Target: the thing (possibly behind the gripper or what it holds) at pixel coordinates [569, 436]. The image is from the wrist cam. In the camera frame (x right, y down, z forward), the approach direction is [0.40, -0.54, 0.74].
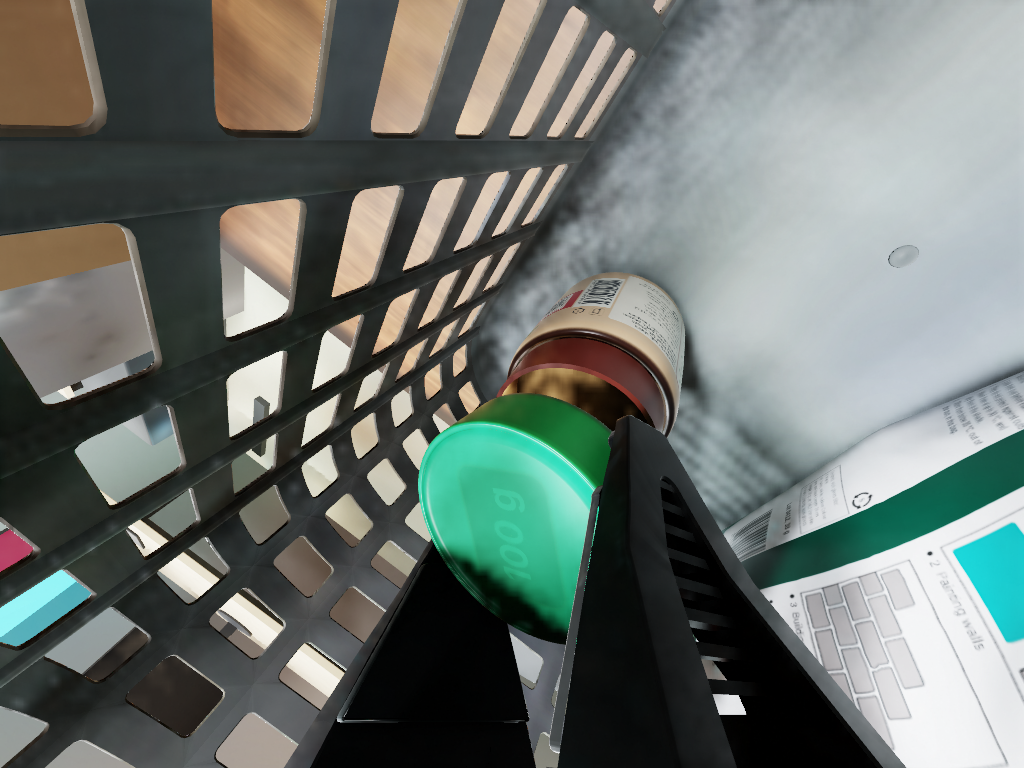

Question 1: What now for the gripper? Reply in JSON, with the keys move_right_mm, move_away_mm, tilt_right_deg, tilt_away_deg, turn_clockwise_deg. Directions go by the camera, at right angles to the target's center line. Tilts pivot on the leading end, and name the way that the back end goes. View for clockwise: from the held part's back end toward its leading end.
{"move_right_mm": -0.4, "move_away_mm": -2.9, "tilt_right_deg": 12, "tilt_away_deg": 10, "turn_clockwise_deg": 0}
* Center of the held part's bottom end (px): (543, 497)
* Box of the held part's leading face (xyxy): [458, 392, 658, 593]
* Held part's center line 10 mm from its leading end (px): (527, 516)
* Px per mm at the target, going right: 2.9
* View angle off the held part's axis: 45°
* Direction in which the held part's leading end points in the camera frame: [0.53, -0.31, 0.79]
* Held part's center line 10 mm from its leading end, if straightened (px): (532, 523)
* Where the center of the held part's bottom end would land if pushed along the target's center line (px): (568, 442)
